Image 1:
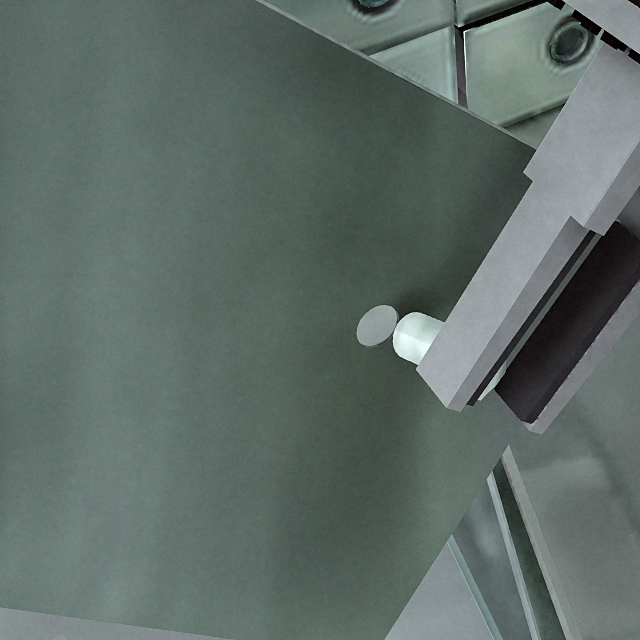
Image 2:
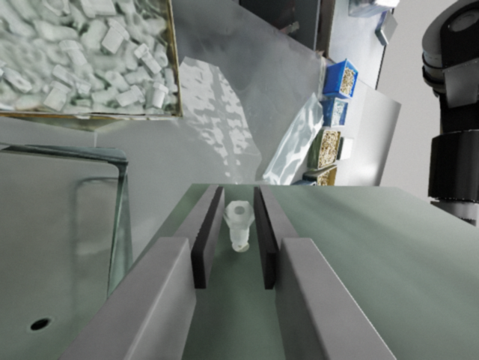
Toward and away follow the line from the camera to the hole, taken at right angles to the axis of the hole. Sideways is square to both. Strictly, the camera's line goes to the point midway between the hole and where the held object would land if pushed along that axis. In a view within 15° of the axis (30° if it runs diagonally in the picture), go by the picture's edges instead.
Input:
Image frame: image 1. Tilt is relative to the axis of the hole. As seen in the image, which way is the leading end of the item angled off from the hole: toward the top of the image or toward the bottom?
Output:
bottom

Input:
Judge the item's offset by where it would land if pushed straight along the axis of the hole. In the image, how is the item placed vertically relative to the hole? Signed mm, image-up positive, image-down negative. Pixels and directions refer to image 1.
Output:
+3.8 mm
